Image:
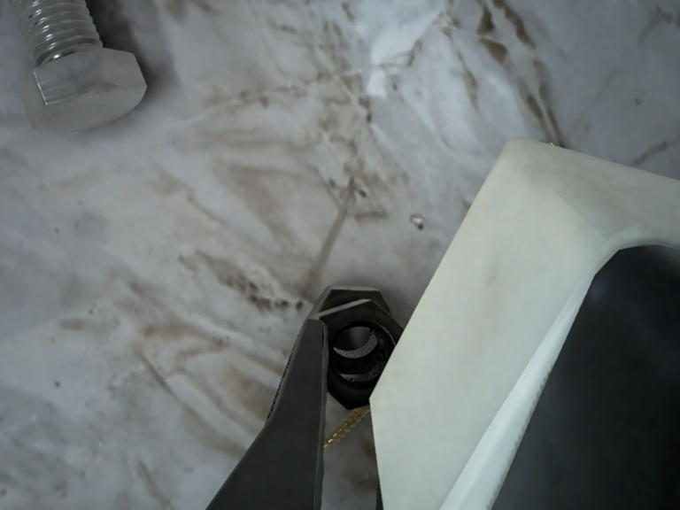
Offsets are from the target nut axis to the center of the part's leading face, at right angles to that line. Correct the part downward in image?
No

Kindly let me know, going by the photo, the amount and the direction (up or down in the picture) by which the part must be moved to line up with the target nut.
Up, 2 mm

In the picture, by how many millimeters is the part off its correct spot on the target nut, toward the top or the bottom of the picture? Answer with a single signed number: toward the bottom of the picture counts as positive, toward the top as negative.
+2 mm

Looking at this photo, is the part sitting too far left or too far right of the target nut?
It's sitting too far left.

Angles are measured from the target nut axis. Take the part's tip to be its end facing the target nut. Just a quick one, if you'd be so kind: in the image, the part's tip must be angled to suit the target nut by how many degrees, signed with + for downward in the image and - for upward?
-5°

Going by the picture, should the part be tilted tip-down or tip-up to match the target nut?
tip-up

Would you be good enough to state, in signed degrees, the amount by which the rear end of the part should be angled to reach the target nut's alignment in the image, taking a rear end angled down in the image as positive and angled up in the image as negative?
+5°
